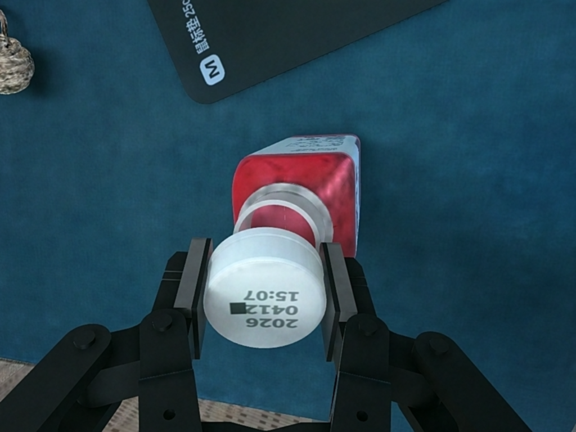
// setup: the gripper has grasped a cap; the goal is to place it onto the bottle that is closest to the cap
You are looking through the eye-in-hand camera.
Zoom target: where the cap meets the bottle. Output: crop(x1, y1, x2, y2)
crop(160, 202, 390, 432)
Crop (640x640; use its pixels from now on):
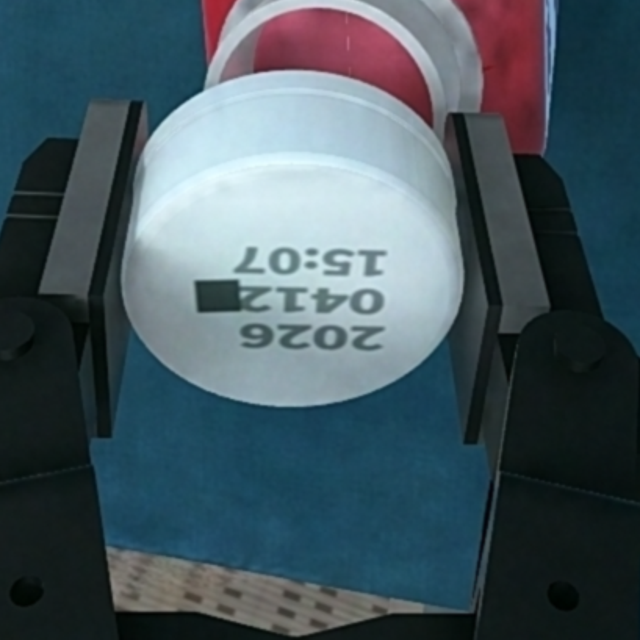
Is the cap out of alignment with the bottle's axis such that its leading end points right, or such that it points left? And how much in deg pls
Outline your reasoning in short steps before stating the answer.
Leading end at (294, 199)
10 mm back along its center line: (293, 255)
If it were straight, that would be at (275, 231)
The difference has a component of 17.0 px right
At about 8.23 px/mm, that's 17.0 / 8.23 = 2.1 mm
Its tail end leans asin(2.1 / 10) = 12° that way, so its leading end points left
Answer: 12° left
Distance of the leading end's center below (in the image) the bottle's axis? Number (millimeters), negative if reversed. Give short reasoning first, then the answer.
Leading end at (294, 199), bottle at (322, 116)
Gap along the axis ≈ 13.0 mm
Pushed straight on, it lands at (316, 163)
Its miss has a component of 48.2 px down in the image
Scale that way ≈ 6.98 px/mm
Offset = 48.2 / 6.98 = 6.9 mm
Answer: 6.9
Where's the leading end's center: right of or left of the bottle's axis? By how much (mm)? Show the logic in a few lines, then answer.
Leading end at (294, 199), bottle at (322, 116)
Gap along the axis ≈ 13.0 mm
Pushed straight on, it lands at (316, 163)
Its miss has a component of 6.8 px left
Scale that way ≈ 7.23 px/mm
Offset = 6.8 / 7.23 = 0.9 mm
Answer: 0.9 mm left
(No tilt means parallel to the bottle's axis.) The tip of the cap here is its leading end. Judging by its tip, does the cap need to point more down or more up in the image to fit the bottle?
down
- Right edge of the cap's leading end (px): (453, 188)
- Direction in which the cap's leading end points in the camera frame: [-0.04, -0.55, 0.84]
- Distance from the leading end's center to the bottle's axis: 7.0 mm
